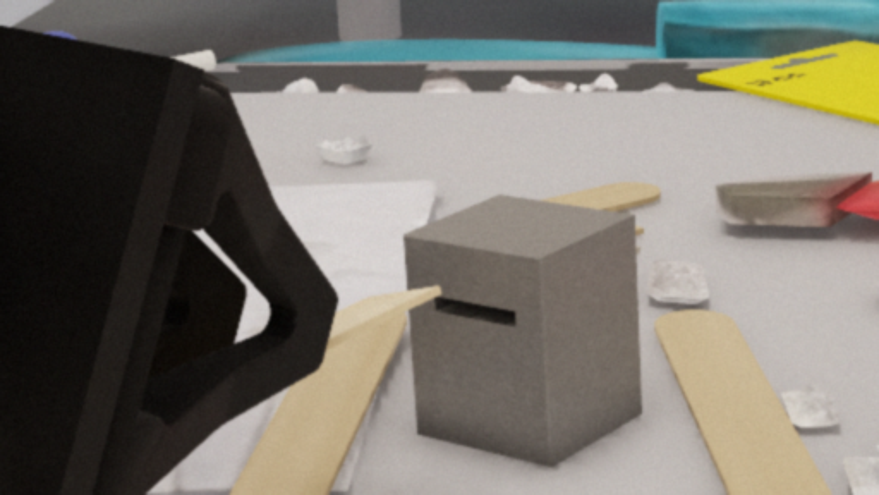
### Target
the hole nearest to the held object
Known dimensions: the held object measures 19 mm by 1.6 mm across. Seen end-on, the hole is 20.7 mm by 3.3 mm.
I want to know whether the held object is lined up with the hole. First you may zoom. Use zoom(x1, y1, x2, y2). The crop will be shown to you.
zoom(300, 100, 590, 390)
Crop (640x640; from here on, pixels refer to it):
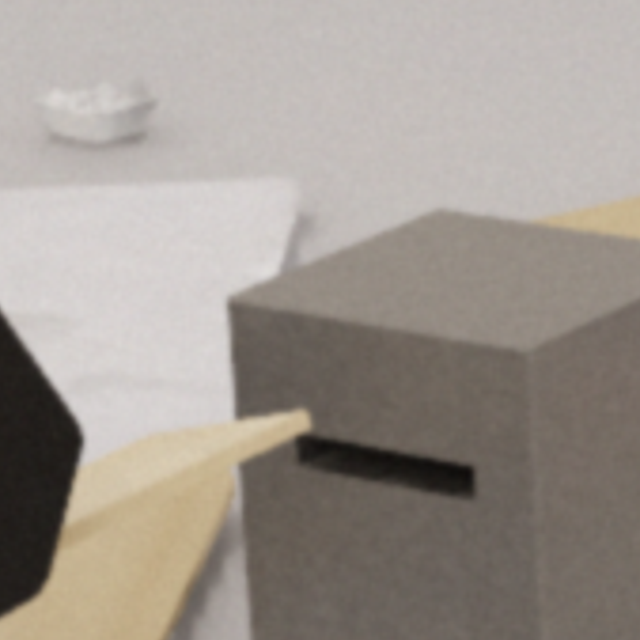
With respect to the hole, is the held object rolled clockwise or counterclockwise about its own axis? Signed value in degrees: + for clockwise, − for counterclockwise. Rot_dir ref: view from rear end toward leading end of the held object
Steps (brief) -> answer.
Across its leading end, its midline runs from [227, 422] to [232, 439]
Matched to the hole, that would run from [228, 422] to [230, 439]
So it's rolled about 16° counterclockwise
=> -16
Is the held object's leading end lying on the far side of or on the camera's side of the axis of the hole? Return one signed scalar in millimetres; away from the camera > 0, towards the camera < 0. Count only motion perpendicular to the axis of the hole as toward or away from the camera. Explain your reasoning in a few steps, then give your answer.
Leading end at [229, 430], hole at [384, 466]
Gap along the axis ≈ 23.3 mm
Pushed straight in, it lands at [391, 358]
Its miss has a component of 51.3 px towards the camera
Scale that way ≈ 8.1 px/mm
Offset = 51.3 / 8.1 = 6.3 mm
=> -6.3
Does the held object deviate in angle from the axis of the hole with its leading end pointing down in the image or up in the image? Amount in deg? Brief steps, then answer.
Leading end at [229, 430]
20 mm back along its center line: [79, 503]
If it were straight, that would be at [79, 498]
The difference has a component of 4.8 px down in the image
At about 11.87 px/mm, that's 4.8 / 11.87 = 0.4 mm
Its rear end leans asin(0.4 / 20) = 1° that way, so its leading end points up in the image
=> 1 degree up
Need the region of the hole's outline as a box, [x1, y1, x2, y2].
[295, 432, 475, 501]
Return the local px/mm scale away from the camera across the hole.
8.0
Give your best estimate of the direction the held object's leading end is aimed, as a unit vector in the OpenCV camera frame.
[0.62, -0.29, 0.73]
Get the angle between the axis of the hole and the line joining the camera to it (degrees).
42
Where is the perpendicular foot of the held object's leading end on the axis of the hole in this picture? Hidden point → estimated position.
[224, 542]
